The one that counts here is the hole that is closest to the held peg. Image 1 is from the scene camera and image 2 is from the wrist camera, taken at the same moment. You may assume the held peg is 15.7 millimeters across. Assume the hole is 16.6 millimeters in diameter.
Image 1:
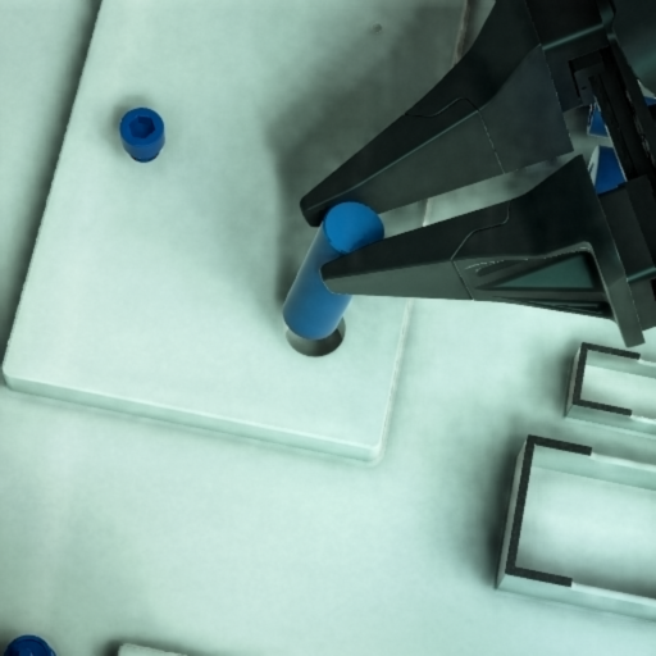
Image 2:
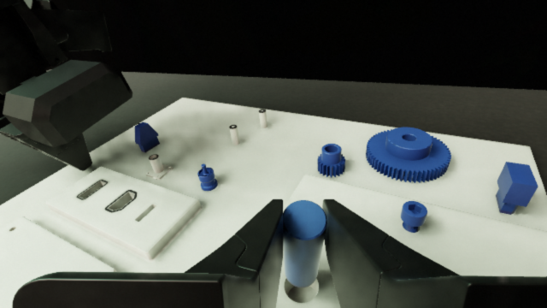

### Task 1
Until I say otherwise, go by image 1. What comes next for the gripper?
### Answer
Swing the held peg's upper end 10 degrees to the left and 7 degrees nearer to the camera, pivoting on its bottom. Move the held peg 1.5 mm to the right. Then slide it straight in.
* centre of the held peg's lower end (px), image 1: (310, 314)
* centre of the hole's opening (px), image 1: (314, 327)
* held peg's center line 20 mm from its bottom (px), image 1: (327, 281)
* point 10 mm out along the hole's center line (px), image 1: (316, 315)
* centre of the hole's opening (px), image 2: (301, 285)
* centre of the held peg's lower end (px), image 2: (301, 270)
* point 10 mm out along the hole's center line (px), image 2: (300, 273)
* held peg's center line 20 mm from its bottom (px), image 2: (302, 253)
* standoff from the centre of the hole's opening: 10.4 mm
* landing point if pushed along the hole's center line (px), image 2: (301, 282)
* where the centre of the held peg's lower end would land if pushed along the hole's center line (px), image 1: (309, 327)

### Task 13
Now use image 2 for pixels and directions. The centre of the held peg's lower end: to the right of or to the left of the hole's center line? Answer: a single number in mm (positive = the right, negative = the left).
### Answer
0.4
